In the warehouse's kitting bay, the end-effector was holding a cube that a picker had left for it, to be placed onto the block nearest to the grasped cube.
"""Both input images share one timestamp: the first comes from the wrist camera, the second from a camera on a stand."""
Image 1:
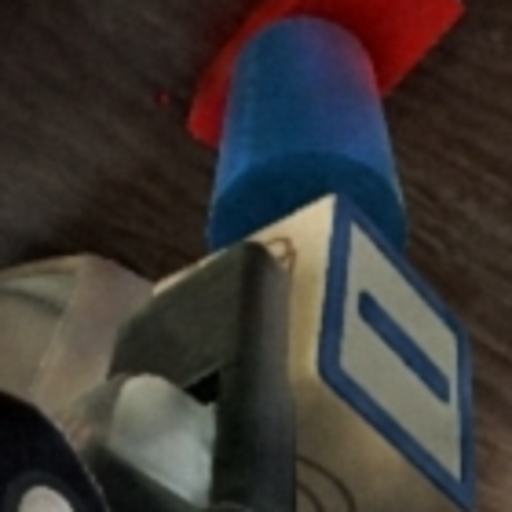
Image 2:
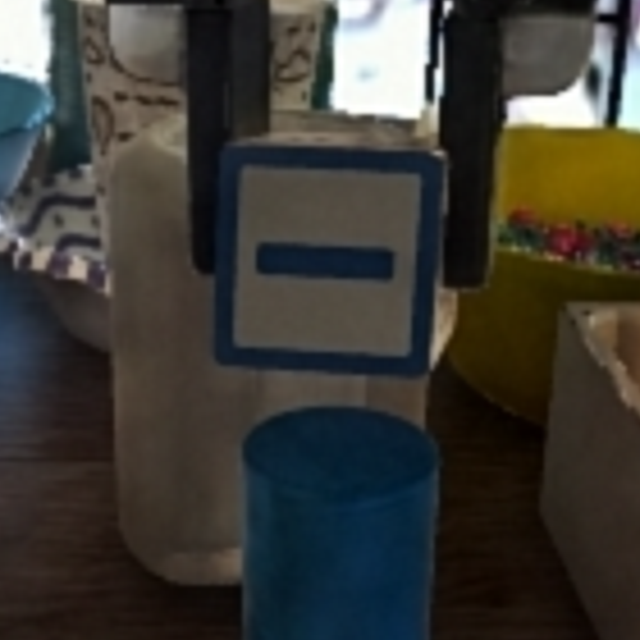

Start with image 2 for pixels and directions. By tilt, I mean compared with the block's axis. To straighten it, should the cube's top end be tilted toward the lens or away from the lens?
Toward the lens, 10.3 degrees.
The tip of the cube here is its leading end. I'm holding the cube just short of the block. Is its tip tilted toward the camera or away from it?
Toward the camera.
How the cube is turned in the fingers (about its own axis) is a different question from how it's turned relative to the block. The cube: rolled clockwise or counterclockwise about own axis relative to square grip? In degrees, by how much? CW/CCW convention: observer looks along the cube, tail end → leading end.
clockwise, 0.4°
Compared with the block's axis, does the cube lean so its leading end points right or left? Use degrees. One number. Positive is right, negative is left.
1.3
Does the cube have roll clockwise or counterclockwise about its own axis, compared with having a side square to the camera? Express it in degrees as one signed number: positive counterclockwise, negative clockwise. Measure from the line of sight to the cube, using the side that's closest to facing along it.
-10.7
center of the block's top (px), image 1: (307, 241)
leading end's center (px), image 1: (310, 308)
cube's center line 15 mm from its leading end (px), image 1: (298, 396)
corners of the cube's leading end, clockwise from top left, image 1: (151, 281), (343, 182), (468, 332), (284, 405)
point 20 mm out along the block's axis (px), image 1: (309, 326)
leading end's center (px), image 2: (341, 348)
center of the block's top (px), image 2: (341, 445)
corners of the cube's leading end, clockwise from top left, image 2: (212, 366), (267, 321), (455, 333), (429, 380)
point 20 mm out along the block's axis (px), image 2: (346, 319)
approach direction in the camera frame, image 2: [-0.11, 0.92, 0.39]
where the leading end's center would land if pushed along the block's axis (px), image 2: (337, 445)
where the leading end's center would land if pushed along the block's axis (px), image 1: (309, 245)
